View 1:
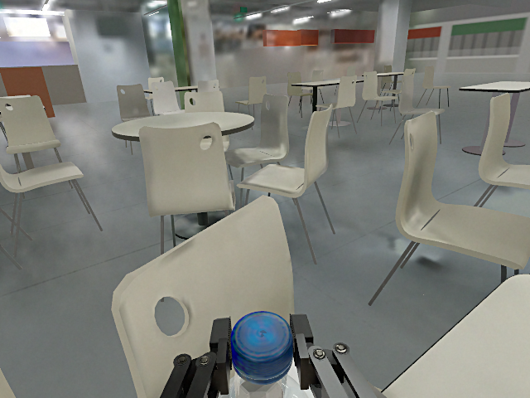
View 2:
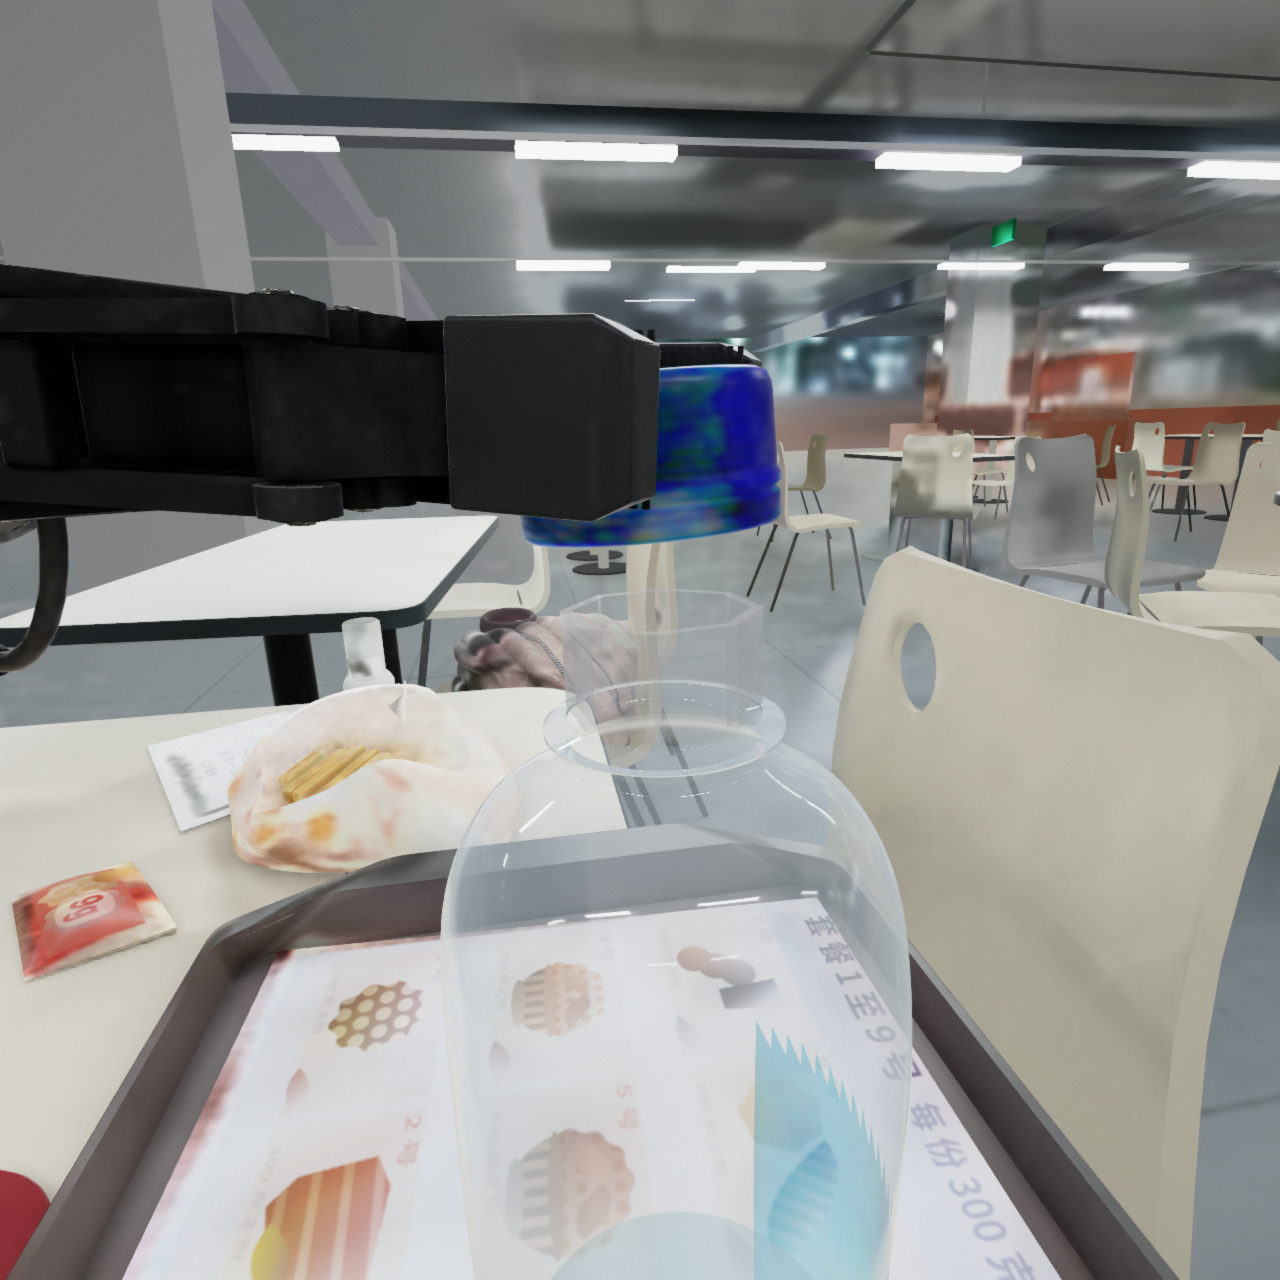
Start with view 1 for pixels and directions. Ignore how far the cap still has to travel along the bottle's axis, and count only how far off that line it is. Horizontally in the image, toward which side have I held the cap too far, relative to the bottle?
The right.
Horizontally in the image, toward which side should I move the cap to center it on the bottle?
The left.
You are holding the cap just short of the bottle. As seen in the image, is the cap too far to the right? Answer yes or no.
Yes
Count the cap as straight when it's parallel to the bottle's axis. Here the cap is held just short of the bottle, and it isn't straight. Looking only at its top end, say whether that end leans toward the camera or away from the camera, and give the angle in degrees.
Toward the camera, 3.3°
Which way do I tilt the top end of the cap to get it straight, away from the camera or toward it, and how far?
Away from the camera, 3.3 degrees
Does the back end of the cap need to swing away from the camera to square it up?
Yes
